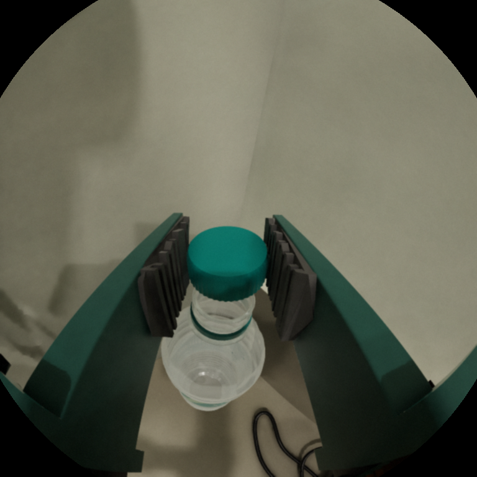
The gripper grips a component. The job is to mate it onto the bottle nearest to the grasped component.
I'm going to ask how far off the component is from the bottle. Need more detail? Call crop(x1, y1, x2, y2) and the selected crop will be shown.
crop(160, 230, 290, 360)
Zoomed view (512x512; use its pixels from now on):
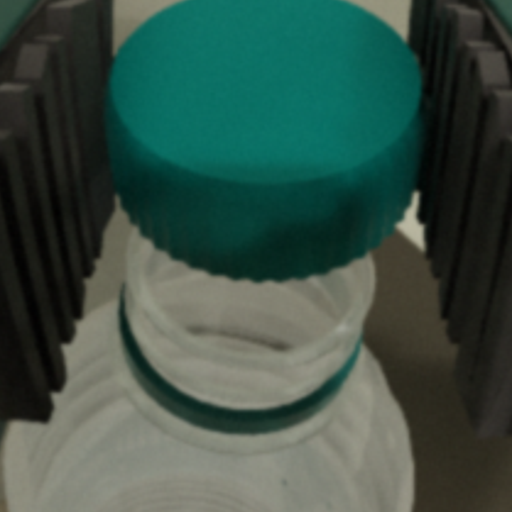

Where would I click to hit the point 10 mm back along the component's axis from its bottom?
[266, 85]

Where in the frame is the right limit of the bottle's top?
[378, 277]

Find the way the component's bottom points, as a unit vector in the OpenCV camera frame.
[-0.04, 0.81, 0.59]

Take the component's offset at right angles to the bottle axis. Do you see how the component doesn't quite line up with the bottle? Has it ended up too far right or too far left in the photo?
It's ended up too far left.

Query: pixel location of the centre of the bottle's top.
[253, 256]

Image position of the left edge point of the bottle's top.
[128, 230]

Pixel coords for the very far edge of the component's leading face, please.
[283, 64]

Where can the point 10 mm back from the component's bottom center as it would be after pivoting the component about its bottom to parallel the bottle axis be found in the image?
[279, 85]

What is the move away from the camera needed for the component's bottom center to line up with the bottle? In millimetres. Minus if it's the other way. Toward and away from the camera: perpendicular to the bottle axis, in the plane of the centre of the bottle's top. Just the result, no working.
-4.5

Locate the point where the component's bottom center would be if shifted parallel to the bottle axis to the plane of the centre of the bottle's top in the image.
[252, 224]

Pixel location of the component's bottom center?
[265, 158]

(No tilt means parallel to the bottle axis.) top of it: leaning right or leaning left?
left

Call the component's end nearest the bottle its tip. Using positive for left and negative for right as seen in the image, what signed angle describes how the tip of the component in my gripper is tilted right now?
-7.0°
